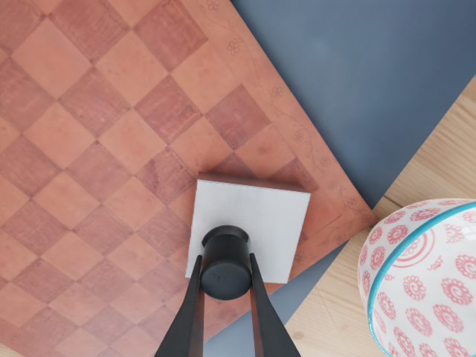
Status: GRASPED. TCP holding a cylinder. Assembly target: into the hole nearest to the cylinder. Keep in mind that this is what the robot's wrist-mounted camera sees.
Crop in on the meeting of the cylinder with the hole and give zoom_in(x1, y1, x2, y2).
zoom_in(180, 200, 290, 310)
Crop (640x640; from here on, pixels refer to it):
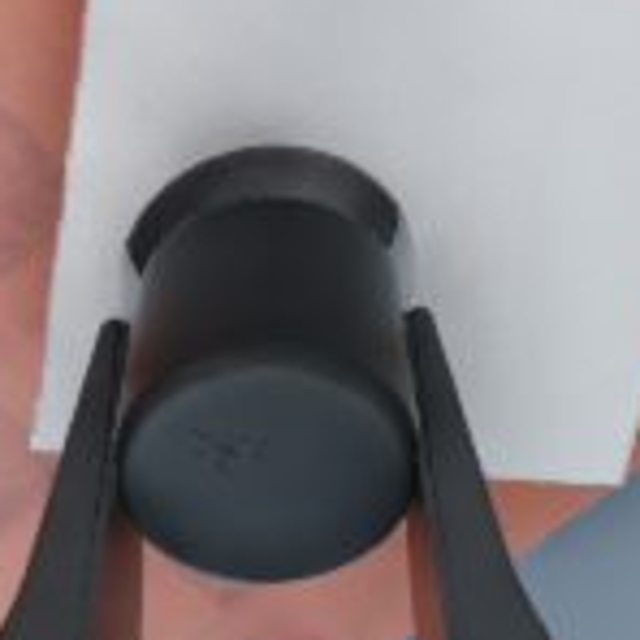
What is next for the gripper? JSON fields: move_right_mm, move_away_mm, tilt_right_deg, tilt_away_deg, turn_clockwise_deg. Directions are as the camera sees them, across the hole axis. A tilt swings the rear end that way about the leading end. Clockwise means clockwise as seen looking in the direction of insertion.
{"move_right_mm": 0.2, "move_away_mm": -0.2, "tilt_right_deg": 5, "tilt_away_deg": -5, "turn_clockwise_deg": 0}
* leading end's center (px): (271, 304)
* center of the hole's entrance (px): (269, 279)
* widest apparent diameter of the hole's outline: 300 px
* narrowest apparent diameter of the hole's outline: 257 px
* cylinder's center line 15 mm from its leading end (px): (268, 406)
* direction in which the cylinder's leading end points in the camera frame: [-0.03, -0.38, 0.92]
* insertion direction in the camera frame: [-0.11, -0.30, 0.95]
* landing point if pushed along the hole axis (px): (268, 280)
